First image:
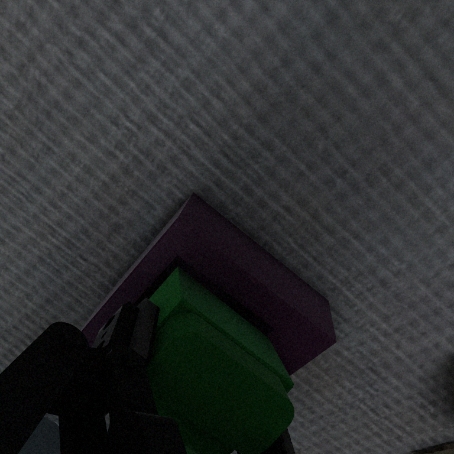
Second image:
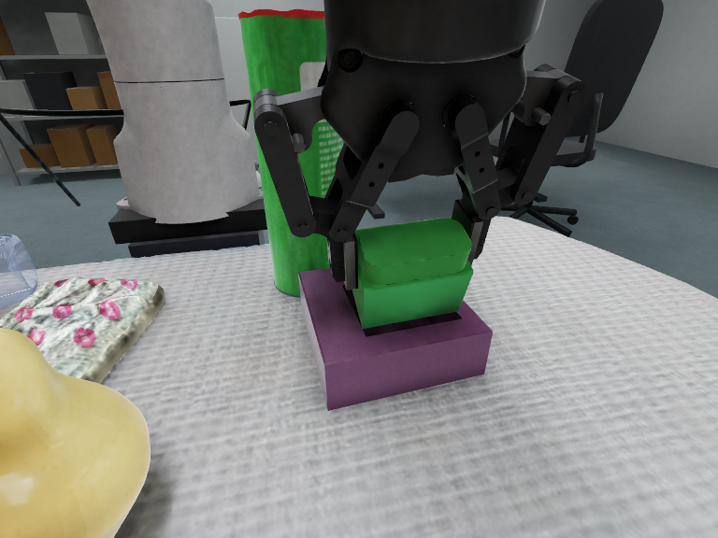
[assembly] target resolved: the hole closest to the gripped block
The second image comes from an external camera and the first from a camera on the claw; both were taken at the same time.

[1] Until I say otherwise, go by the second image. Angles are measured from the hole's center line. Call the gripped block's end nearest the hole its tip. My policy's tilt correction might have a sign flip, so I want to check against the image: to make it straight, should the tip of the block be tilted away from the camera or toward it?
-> The tip should be tilted toward the camera.
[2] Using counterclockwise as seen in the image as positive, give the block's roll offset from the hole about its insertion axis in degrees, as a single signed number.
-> -3
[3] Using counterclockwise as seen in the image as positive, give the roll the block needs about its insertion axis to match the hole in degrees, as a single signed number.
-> 3
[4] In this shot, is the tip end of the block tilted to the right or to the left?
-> It's tilted to the left.
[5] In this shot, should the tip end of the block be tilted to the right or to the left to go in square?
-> It should be tilted to the right.
